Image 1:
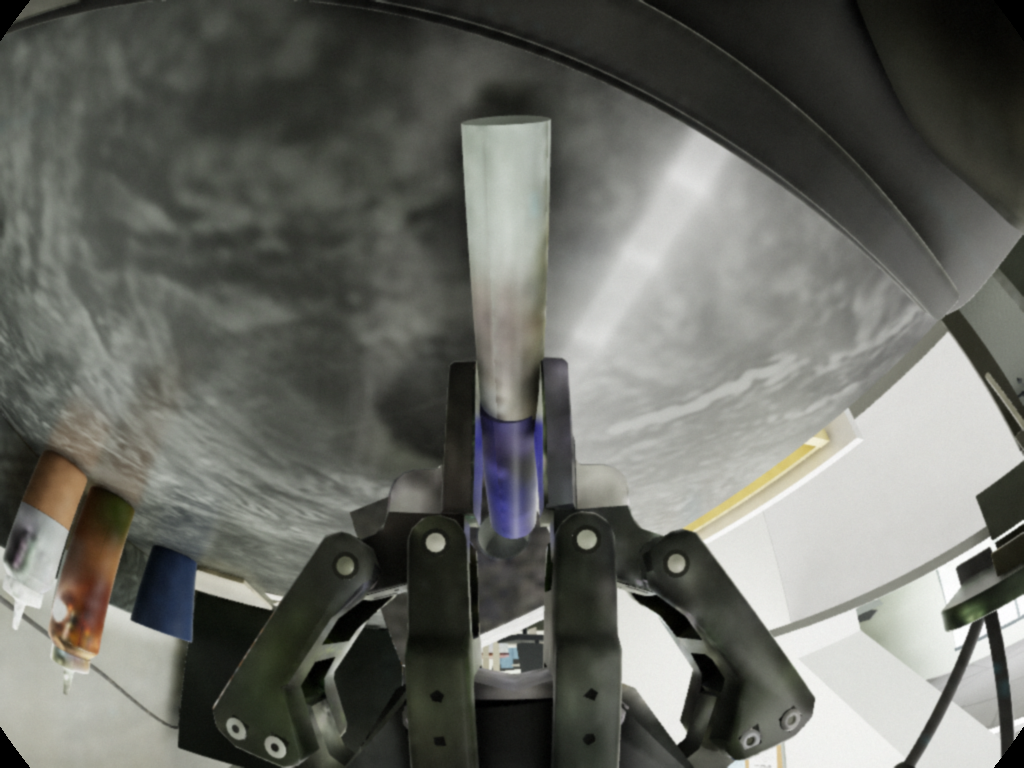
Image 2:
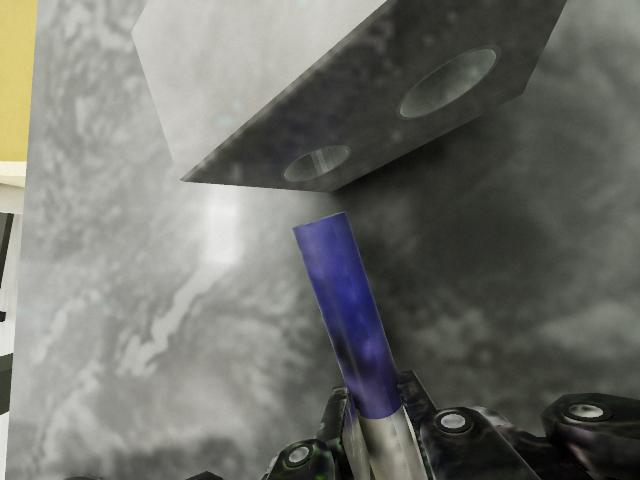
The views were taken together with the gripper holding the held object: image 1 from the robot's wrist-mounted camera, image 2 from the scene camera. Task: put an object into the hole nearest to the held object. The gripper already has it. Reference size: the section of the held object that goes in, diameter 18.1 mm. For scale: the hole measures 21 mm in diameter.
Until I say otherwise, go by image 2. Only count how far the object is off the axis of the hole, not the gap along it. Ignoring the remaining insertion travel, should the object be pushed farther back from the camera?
No.
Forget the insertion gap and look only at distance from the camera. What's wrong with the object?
Too far from the camera.
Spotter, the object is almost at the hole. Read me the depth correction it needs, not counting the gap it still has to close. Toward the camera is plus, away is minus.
+0.9 mm
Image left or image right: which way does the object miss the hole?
Image left
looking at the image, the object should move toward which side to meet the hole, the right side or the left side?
the right side
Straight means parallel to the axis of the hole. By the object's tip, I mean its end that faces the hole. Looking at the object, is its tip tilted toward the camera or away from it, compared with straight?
toward
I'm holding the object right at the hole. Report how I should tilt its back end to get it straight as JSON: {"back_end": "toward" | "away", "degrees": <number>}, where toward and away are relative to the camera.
{"back_end": "toward", "degrees": 8}
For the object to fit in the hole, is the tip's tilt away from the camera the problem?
No
